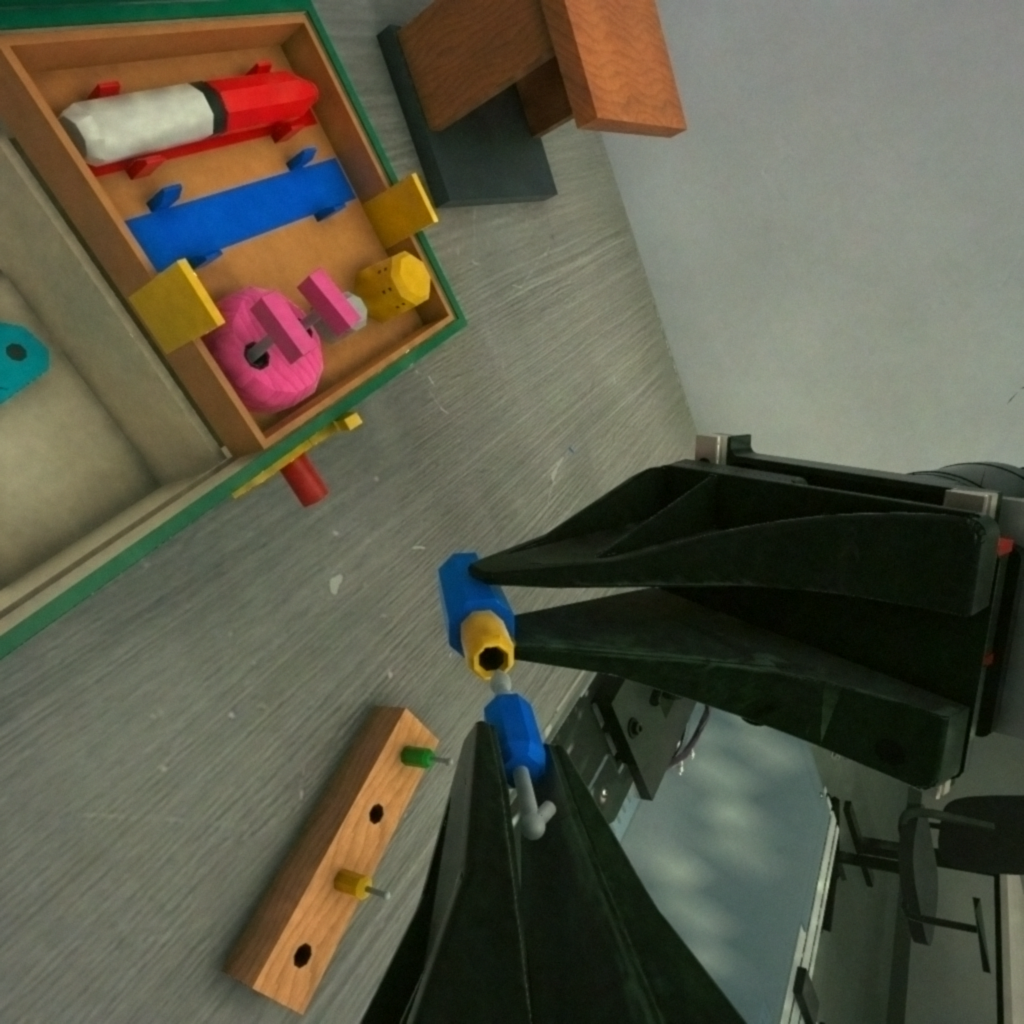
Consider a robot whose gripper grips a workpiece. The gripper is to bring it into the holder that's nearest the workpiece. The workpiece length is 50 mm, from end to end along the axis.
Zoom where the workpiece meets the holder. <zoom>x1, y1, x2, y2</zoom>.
<zoom>400, 590, 580, 770</zoom>
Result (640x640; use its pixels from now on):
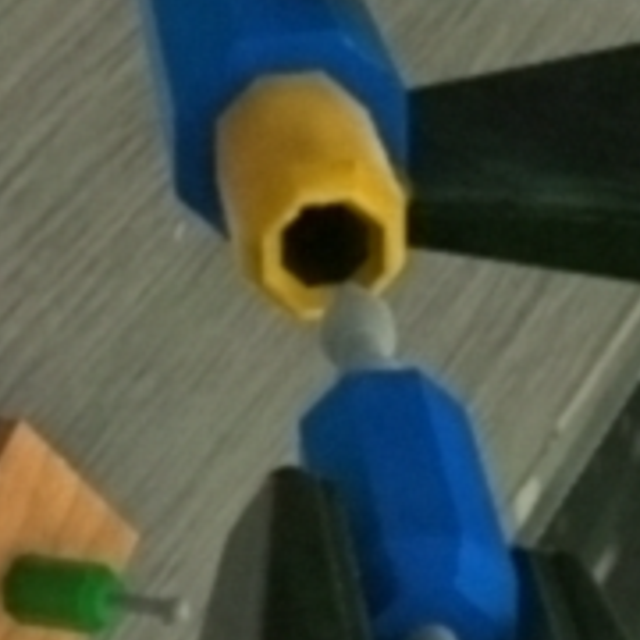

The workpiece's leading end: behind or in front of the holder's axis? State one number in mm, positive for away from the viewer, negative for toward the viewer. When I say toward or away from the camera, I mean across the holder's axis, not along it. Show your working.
Leading end at (347, 293), holder at (327, 253)
Gap along the axis ≈ 11.4 mm
Pushed straight in, it lands at (325, 210)
Its miss has a component of 42.0 px toward the viewer
Scale that way ≈ 13.87 px/mm
Offset = 42.0 / 13.87 = 3.0 mm
Answer: -3.0

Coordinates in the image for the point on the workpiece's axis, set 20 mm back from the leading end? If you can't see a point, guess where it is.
(388, 472)

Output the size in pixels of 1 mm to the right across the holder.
15.3

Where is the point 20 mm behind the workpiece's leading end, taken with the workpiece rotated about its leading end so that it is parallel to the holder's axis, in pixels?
(395, 475)

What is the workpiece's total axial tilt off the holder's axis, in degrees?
1°
